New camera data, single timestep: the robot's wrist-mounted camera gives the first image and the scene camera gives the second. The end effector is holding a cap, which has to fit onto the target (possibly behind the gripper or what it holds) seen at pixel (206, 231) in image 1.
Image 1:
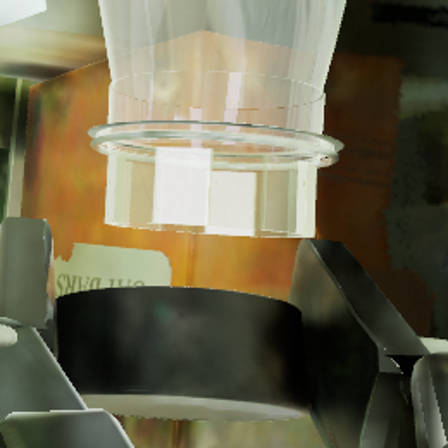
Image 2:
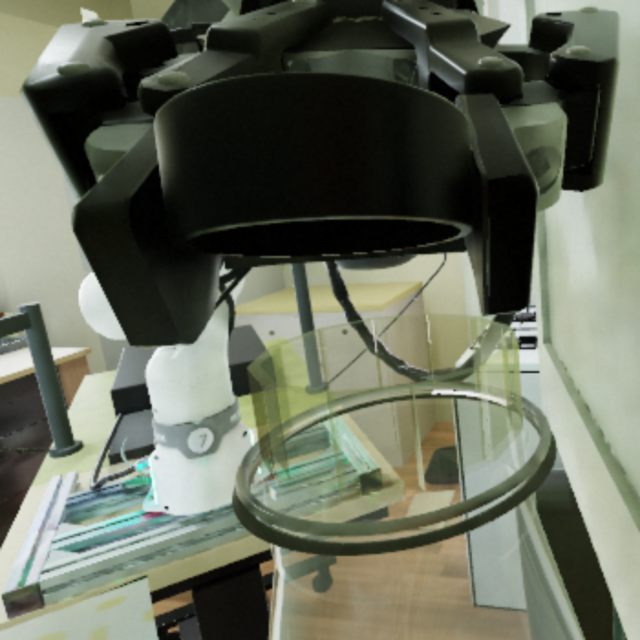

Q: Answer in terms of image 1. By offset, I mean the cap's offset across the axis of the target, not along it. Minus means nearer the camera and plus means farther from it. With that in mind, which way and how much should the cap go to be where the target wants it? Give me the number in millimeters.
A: +8.8 mm

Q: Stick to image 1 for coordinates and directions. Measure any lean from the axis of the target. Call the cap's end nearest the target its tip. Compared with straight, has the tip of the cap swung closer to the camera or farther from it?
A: farther

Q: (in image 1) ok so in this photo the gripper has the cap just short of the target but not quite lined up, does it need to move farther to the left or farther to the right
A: farther to the right

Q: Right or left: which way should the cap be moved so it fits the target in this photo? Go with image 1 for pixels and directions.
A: right

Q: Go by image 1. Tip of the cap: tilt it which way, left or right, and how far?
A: 4° to the right

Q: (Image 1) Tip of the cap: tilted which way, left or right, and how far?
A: 4° to the left
